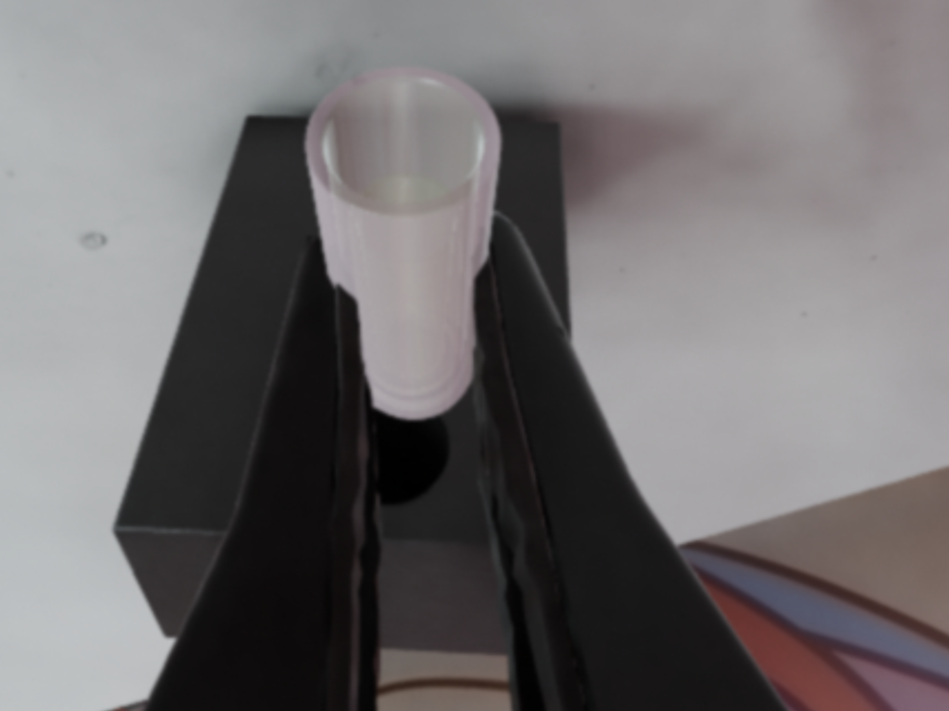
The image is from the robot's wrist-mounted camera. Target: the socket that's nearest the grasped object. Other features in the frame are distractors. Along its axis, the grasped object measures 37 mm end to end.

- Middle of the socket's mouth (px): [386, 447]
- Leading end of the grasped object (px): [410, 356]
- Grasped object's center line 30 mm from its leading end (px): [405, 188]
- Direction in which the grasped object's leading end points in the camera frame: [0.00, 0.52, 0.85]
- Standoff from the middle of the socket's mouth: 33.7 mm
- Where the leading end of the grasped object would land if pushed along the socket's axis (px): [419, 518]
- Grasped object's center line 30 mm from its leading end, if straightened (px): [399, 135]

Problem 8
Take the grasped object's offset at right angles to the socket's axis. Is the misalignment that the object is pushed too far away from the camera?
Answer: No

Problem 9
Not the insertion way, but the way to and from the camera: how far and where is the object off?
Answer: 11.9 mm too close to the camera

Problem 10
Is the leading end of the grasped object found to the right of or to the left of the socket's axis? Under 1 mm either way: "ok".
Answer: Right

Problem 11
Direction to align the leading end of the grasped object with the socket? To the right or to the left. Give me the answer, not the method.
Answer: Left

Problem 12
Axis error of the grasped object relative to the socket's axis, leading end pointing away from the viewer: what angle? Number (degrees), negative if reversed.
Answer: 12

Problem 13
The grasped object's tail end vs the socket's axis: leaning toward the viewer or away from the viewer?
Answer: Toward
